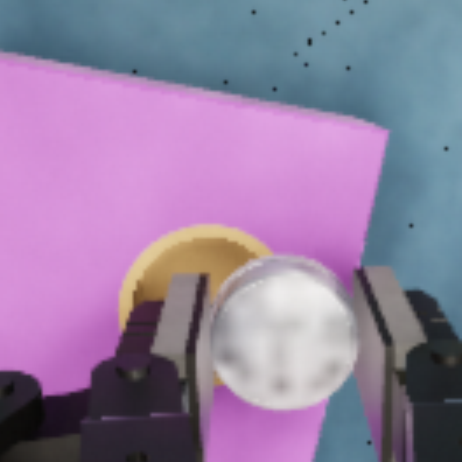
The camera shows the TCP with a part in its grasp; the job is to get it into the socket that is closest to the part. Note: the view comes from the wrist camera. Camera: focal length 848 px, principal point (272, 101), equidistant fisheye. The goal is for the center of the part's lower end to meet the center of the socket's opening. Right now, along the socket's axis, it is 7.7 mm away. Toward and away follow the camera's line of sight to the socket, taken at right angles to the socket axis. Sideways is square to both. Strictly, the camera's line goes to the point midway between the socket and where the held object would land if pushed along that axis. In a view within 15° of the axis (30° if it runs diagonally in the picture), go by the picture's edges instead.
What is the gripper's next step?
Tilt the part's tail end 10° right and 8° farther from the camera, pivoting on its leading end. Shift the part 11.4 mm left and 7.4 mm closer to the camera. Then slide it straight in.
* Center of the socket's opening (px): (205, 308)
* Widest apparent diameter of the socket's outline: 148 px
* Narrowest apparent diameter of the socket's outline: 136 px
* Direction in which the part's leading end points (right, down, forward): [-0.02, -0.07, 1.00]
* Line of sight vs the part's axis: 19°
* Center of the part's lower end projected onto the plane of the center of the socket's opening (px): (273, 309)
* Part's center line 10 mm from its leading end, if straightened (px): (296, 342)
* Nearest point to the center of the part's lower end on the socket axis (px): (212, 322)
